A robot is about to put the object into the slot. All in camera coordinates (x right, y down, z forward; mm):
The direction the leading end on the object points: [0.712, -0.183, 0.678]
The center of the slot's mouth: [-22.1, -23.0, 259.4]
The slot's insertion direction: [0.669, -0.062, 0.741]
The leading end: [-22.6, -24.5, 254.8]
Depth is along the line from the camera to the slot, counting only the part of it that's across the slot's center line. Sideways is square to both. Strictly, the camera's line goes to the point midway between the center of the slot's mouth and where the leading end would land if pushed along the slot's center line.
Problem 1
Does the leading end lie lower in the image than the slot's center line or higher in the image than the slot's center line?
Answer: Higher
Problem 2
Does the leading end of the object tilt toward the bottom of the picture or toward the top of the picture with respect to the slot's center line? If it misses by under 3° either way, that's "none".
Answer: Up
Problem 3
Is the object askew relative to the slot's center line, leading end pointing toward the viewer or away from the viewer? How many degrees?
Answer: Toward, 4°
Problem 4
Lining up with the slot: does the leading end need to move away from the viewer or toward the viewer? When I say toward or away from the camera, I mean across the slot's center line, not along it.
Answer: Away
